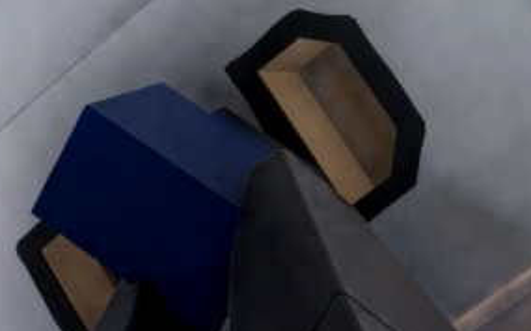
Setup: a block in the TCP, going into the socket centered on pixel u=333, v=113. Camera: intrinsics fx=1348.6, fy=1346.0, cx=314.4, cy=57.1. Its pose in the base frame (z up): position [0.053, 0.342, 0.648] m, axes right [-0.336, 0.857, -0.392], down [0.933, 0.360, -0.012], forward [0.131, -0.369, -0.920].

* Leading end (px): (255, 169)
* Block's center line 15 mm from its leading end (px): (200, 197)
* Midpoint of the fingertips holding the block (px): (238, 245)
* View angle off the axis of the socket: 22 deg
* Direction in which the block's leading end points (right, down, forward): [0.32, -0.10, 0.94]
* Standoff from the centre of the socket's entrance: 3.5 mm
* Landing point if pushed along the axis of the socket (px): (269, 167)
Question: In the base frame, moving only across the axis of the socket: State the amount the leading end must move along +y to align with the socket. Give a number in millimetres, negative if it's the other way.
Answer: 4.8
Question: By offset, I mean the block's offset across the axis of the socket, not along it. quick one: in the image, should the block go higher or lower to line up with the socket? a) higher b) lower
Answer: a
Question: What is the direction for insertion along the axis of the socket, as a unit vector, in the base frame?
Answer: [0.00, 0.00, -1.00]
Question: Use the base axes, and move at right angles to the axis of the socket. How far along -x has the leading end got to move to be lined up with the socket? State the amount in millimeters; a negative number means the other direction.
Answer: 8.4
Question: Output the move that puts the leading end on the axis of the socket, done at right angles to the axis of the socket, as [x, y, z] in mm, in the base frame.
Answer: [-8.4, 4.8, 0.0]
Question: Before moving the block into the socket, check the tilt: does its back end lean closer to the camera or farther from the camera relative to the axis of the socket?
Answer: Closer
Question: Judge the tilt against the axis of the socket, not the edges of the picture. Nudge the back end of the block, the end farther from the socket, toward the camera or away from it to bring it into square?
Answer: Away from it
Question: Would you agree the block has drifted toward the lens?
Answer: No
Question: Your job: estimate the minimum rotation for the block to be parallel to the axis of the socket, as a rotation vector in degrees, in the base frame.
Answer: [6, -5, 0]
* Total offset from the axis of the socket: 9.7 mm
